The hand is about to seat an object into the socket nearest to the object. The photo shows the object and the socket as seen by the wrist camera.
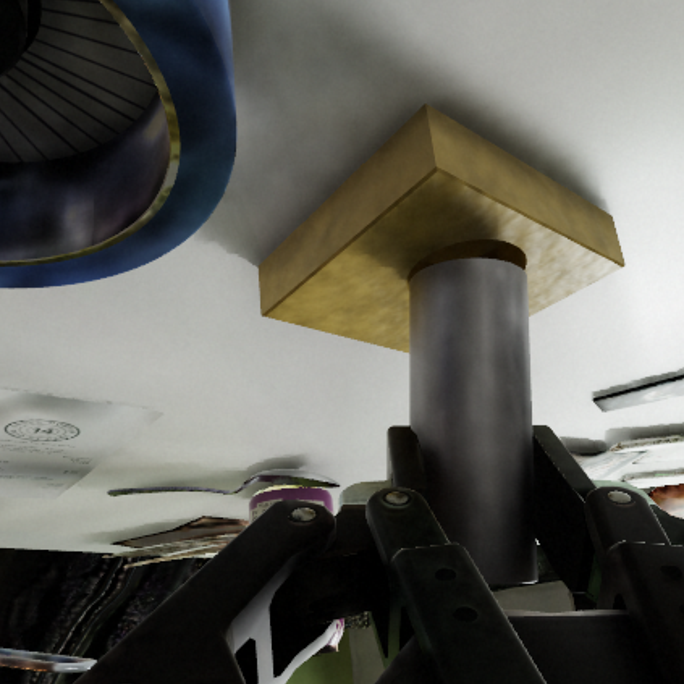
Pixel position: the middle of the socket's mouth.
(465, 275)
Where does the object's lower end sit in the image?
(467, 283)
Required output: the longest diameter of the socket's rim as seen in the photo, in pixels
123
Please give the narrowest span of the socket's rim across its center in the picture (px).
61
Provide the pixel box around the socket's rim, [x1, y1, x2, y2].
[406, 239, 526, 304]
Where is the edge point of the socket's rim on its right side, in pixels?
(526, 261)
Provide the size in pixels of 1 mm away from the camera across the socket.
1.8
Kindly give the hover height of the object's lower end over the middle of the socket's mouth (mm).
5.7
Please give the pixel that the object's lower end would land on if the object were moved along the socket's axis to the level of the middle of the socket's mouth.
(464, 265)
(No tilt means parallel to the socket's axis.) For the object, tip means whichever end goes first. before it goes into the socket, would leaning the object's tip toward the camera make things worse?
yes
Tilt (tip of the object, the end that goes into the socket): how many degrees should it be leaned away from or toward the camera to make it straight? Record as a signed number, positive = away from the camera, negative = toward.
6°
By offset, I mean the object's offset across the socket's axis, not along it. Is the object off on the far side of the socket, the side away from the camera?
No
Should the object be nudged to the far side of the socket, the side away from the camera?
Yes
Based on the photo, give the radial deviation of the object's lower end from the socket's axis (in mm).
5.3
